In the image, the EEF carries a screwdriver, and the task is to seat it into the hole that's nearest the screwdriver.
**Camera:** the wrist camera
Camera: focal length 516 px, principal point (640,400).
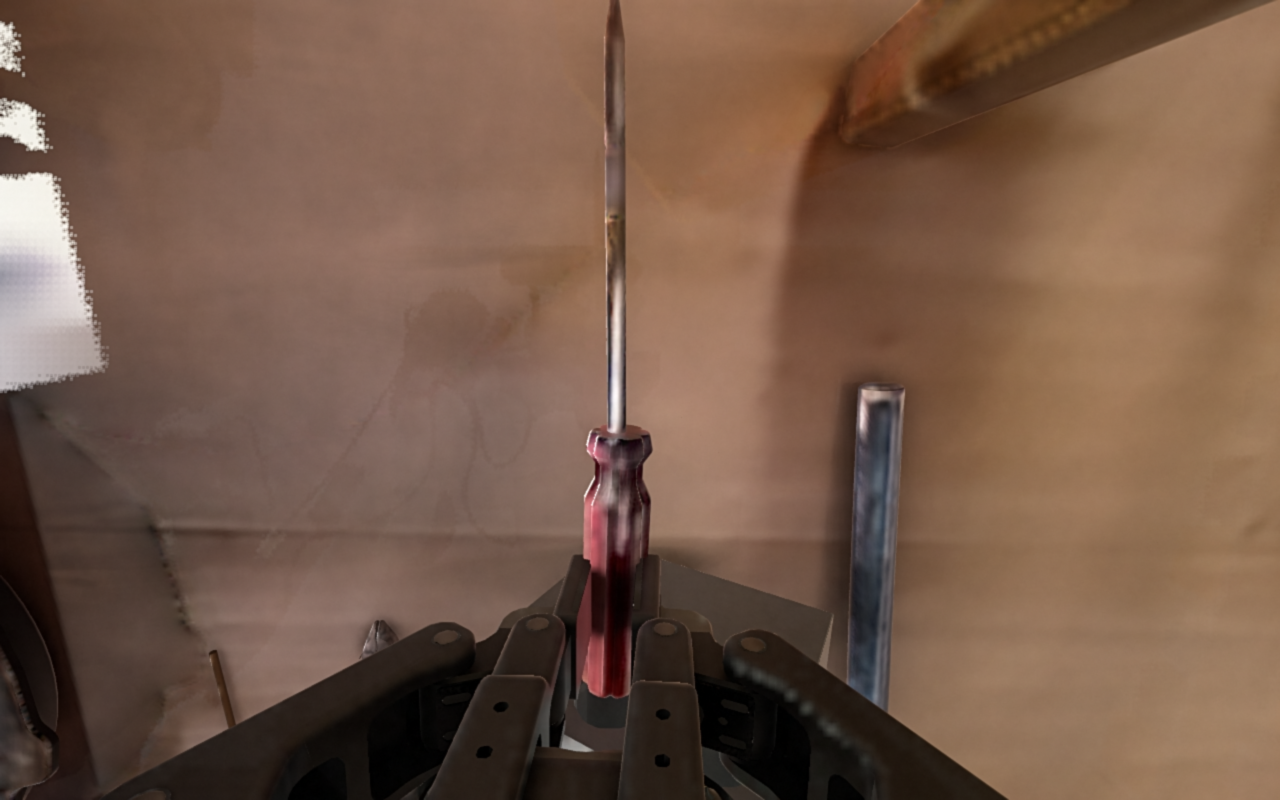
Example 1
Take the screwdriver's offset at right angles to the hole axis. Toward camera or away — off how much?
1.9 mm away from the camera.
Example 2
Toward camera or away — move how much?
1.9 mm toward the camera.
